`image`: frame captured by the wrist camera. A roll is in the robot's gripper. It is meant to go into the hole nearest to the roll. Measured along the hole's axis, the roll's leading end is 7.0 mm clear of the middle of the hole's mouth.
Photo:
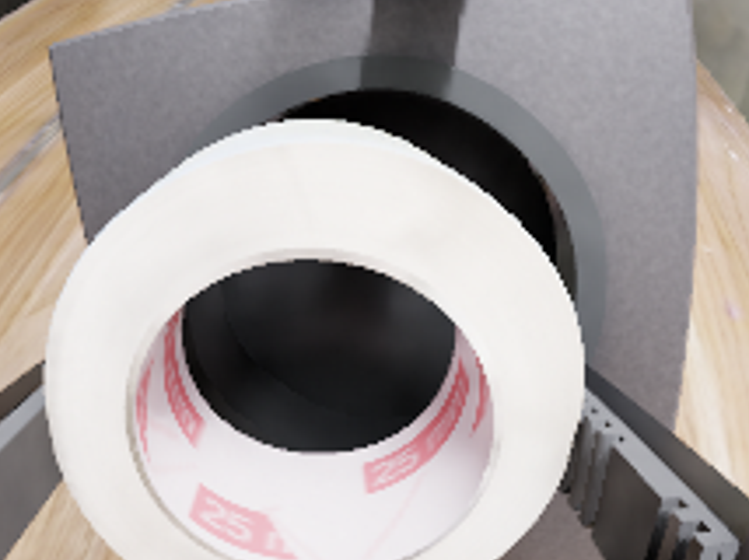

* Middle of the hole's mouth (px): [371, 299]
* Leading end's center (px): [309, 335]
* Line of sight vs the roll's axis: 24°
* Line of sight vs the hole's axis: 21°
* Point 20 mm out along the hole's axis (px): [357, 351]
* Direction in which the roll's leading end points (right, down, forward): [0.03, -0.40, 0.92]
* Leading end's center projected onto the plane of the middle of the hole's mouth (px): [317, 318]

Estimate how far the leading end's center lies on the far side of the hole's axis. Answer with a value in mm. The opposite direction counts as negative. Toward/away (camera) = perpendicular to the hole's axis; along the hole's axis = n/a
6.6

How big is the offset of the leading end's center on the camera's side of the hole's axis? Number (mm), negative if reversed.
-6.6

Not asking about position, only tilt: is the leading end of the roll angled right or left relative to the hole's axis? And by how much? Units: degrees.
Left, 9°

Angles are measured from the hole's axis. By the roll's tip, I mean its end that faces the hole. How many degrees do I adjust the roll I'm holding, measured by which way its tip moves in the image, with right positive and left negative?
9°

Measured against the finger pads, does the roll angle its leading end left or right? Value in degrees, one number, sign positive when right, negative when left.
0
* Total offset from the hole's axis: 9.8 mm
